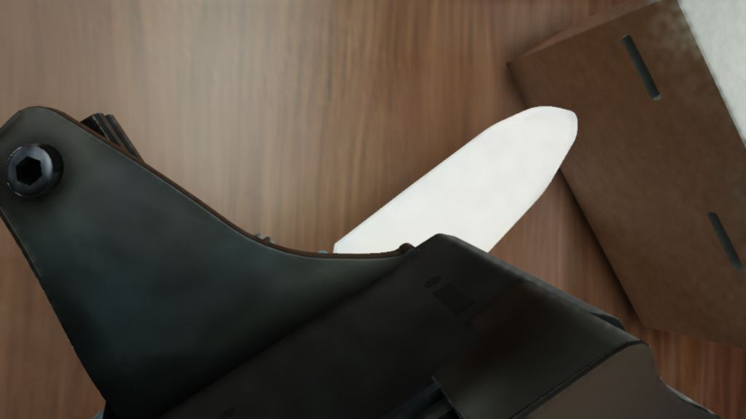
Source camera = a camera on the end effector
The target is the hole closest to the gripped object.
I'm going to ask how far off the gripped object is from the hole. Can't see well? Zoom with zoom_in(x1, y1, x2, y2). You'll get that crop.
zoom_in(300, 0, 680, 380)
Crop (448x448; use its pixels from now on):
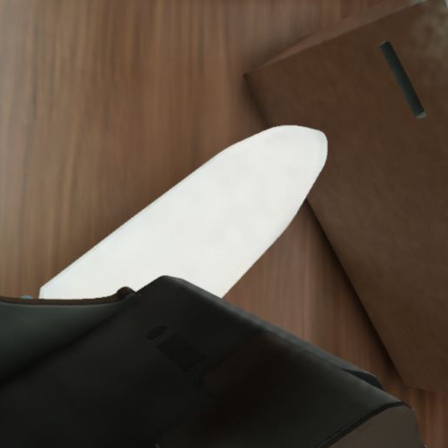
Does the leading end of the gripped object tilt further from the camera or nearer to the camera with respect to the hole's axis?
further
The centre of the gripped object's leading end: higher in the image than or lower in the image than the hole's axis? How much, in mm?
lower, 1 mm
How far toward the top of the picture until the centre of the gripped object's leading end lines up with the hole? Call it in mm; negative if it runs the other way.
1
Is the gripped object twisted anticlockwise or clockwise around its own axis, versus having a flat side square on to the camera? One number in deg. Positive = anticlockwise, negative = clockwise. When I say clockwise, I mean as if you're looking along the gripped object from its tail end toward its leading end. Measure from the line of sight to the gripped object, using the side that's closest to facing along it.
-13
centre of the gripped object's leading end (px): [324, 136]
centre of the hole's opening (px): [402, 80]
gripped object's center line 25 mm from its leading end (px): [254, 189]
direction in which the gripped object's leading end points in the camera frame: [0.75, -0.53, 0.39]
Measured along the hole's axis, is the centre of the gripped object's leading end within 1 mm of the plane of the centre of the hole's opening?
no
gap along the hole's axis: 27 mm
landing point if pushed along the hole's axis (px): [402, 83]
